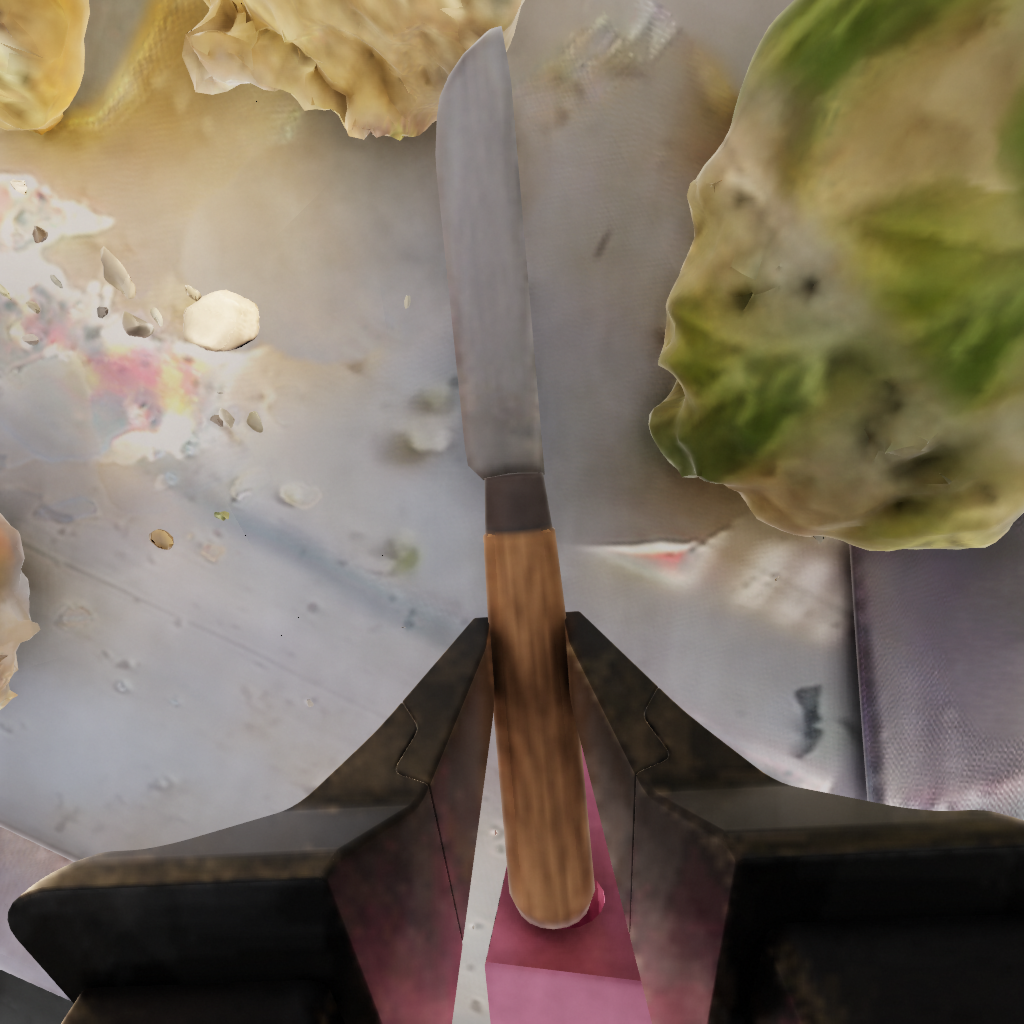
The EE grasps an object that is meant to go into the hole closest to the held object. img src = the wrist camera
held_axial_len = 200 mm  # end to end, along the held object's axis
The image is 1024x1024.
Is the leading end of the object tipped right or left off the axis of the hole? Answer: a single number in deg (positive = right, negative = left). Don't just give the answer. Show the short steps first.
Leading end at [553, 905]
50 mm back along its center line: [535, 718]
If it were straight, that would be at [537, 716]
The difference has a component of 1.5 px left
At about 4.14 px/mm, that's 1.5 / 4.14 = 0.4 mm
Its tail end leans asin(0.4 / 50) = 0° that way
=> 0
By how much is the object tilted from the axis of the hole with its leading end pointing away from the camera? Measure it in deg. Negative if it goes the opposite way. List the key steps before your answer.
Leading end at [553, 905]
50 mm back along its center line: [535, 718]
If it were straight, that would be at [537, 716]
The difference has a component of 1.8 px closer to the camera
At about 2.26 px/mm, that's 1.8 / 2.26 = 0.8 mm
Its tail end leans asin(0.8 / 50) = 1° that way, so its leading end points farther from the camera
=> +1
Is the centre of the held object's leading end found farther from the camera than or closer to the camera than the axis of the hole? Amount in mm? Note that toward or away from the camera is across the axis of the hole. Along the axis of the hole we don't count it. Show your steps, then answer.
Leading end at [553, 905], hole at [561, 896]
Gap along the axis ≈ 3.0 mm
Pushed straight in, it lands at [554, 916]
Its miss has a component of 18.6 px closer to the camera
Scale that way ≈ 3.75 px/mm
Offset = 18.6 / 3.75 = 5.0 mm
=> Closer, 5.0 mm
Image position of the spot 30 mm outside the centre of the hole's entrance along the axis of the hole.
[552, 790]
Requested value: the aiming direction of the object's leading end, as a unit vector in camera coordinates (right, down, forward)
[0.10, 0.99, 0.10]
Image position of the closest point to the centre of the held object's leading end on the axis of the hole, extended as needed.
[560, 886]
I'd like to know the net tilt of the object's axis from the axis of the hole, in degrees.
1 degree
